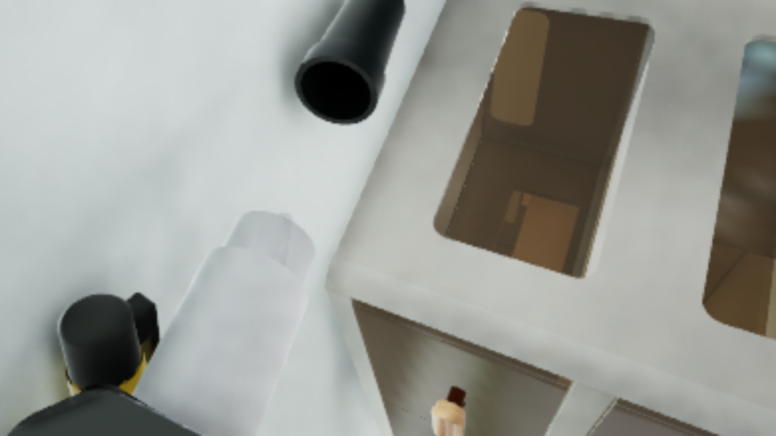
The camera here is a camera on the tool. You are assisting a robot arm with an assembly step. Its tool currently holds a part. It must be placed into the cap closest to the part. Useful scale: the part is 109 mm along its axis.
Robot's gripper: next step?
Shift the part 1.6 mm left and 4.4 mm farther from the camera. Then push it straight in.
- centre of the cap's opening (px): (335,91)
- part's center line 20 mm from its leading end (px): (236,327)
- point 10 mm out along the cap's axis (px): (318,125)
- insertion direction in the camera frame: [0.37, -0.68, 0.64]
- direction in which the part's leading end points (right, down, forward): [0.36, -0.68, 0.64]
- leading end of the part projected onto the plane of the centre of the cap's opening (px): (350,79)
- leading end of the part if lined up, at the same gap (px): (270,225)
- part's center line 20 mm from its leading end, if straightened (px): (234,326)
